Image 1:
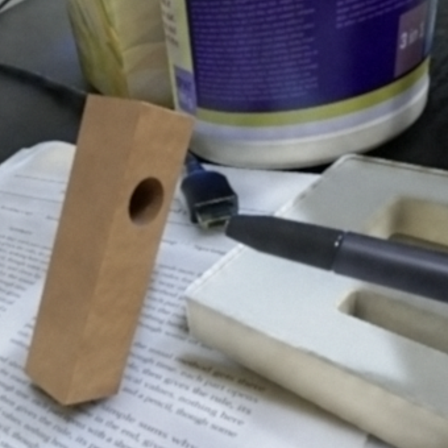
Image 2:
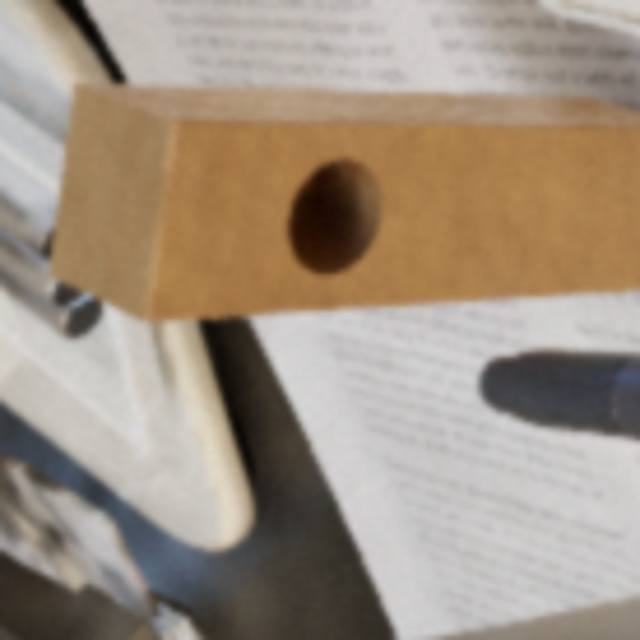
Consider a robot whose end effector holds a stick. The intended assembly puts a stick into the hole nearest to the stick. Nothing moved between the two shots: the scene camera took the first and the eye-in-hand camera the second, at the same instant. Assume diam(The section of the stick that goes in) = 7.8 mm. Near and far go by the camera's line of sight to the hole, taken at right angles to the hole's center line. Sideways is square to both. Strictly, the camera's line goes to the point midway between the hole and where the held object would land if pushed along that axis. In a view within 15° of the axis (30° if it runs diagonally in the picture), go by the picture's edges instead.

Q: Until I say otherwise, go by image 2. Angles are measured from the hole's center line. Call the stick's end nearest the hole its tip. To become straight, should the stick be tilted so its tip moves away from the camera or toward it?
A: It should be tilted so its tip moves toward the camera.

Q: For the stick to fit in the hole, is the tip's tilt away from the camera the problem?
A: Yes

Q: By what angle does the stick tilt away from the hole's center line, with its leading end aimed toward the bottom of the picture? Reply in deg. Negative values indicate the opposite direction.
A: 12

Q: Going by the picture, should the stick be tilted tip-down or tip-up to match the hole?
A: tip-up
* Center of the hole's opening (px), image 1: [146, 202]
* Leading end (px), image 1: [225, 224]
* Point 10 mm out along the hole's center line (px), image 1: [177, 211]
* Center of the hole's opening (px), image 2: [336, 217]
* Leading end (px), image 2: [491, 382]
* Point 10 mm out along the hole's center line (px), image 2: [394, 239]
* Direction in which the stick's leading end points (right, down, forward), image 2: [-0.68, 0.05, 0.73]
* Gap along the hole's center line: 30 mm
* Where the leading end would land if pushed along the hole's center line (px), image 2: [311, 303]
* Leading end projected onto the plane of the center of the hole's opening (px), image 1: [122, 192]

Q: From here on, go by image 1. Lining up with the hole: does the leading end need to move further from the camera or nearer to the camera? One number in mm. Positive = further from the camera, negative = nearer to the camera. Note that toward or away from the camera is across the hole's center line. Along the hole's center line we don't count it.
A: 10

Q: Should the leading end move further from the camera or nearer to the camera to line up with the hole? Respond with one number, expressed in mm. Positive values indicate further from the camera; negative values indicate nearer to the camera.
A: 10
